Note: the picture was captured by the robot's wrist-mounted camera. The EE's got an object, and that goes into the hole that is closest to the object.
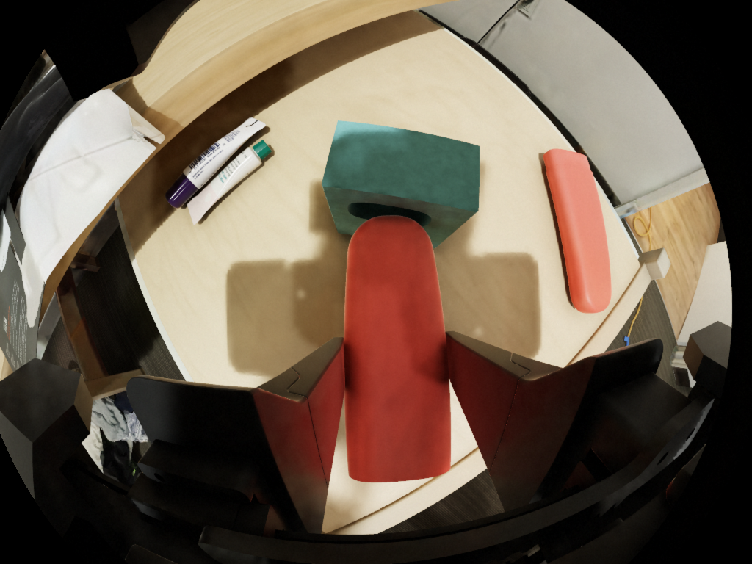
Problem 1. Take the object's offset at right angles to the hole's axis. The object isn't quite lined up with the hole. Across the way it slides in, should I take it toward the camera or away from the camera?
away
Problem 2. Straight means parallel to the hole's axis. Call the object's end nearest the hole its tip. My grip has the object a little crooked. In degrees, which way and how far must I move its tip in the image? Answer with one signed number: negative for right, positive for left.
-11°
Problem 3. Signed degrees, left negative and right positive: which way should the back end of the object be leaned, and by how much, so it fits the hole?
-11°
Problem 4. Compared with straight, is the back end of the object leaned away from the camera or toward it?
Toward the camera
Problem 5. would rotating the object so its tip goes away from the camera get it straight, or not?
no
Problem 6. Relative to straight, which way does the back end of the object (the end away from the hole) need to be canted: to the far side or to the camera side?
Far side
